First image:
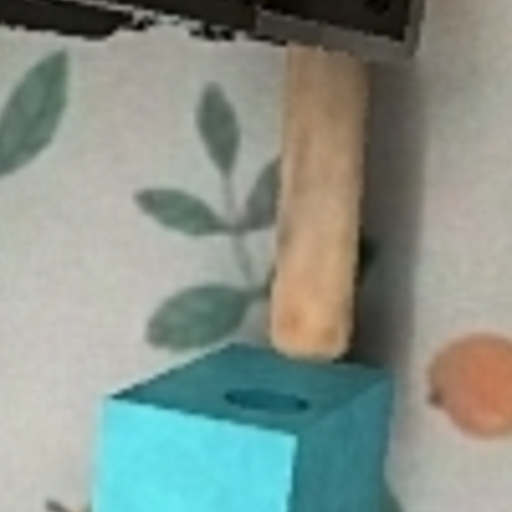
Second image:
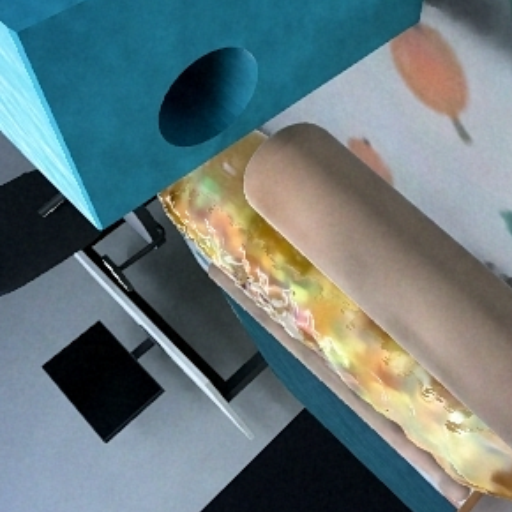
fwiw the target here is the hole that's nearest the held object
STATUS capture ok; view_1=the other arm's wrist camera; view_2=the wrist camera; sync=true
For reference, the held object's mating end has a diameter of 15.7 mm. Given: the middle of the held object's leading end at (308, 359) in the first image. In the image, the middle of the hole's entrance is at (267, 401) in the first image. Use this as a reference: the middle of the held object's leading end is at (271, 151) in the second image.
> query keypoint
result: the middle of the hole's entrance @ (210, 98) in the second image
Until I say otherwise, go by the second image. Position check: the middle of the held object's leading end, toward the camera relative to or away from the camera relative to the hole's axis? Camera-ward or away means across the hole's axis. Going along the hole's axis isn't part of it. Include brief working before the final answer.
The second image: leading end at (271, 151), hole at (210, 98)
The first image: leading end at (308, 359), hole at (267, 401)
Let g be the gap along the axis, d the offset away from the second image's camera, and s the offset downward in the second image
s ≈ 0.0 mm
In the second image it looks 11.6 mm out along the axis: 0.83 g + 0.56 d = 11.6
In the first image it looks 7.3 mm across the axis (right is positive): 0.99 d + 0.11 s = 7.3
Solving: g = 9.0 mm, d = 7.4 mm
Answer: Away
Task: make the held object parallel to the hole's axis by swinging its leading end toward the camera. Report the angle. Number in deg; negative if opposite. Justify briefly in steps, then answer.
If it were straight, the held object would be seen about 62° from end-on
It's seen about 60° from end-on
Its back end leans 62 - 60 = 2° toward the camera, so its leading end points away from the camera
Answer: 2
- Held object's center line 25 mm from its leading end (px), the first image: (317, 232)
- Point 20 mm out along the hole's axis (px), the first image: (277, 300)
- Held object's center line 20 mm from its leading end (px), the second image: (364, 234)
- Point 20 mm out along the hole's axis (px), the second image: (306, 182)
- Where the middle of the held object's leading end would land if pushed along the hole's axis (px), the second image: (231, 116)
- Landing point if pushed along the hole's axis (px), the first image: (303, 404)
